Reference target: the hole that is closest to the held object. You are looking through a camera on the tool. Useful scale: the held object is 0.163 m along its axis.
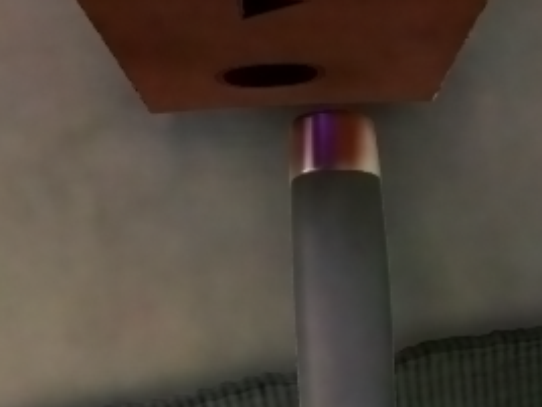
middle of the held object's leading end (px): (331,123)
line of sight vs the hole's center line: 70°
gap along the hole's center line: 9.4 mm
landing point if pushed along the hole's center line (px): (328,72)
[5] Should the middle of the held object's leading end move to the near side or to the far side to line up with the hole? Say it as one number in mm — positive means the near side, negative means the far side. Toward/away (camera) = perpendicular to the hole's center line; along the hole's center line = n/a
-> -0.4
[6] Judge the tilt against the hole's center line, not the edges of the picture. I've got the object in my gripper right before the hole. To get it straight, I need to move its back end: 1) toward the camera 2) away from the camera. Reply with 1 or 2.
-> 2
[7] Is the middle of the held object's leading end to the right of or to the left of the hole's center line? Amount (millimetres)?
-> 10.0 mm right
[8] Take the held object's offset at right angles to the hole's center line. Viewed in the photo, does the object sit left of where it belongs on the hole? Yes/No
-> No
